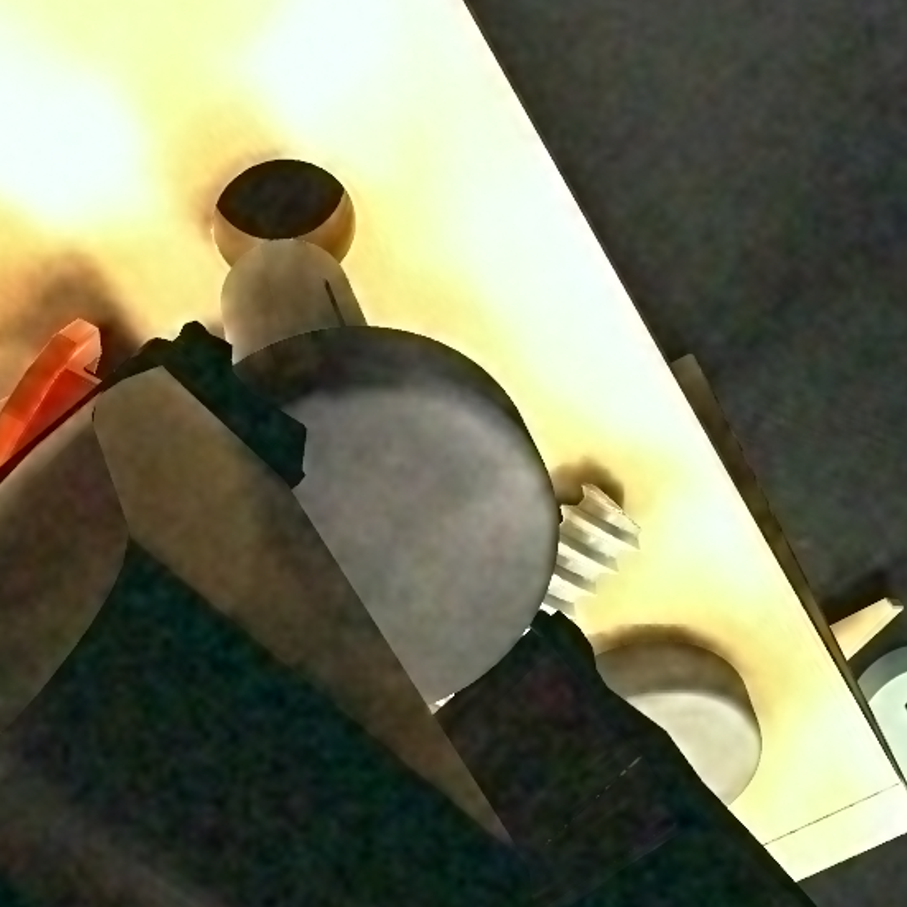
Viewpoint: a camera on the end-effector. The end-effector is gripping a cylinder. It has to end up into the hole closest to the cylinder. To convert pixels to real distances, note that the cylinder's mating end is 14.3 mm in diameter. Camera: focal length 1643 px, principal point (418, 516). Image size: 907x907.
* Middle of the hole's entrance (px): (284, 225)
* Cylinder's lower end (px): (285, 299)
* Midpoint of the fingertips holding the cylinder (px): (361, 517)
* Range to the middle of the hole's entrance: 18.9 cm
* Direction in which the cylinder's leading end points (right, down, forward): [-0.18, -0.49, 0.85]
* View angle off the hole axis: 28°
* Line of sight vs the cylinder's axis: 23°
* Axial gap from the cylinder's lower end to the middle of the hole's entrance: 13.2 mm
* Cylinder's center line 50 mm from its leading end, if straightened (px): (328, 604)
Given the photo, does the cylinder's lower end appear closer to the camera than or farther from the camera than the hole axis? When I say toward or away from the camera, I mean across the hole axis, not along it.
Farther
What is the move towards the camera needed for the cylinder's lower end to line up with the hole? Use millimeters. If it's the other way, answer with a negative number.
1.8
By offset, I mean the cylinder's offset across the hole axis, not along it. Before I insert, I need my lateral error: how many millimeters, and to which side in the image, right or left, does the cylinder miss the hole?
1.1 mm, left
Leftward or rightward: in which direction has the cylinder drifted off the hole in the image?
Leftward
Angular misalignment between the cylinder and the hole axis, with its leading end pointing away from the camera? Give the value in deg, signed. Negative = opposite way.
8
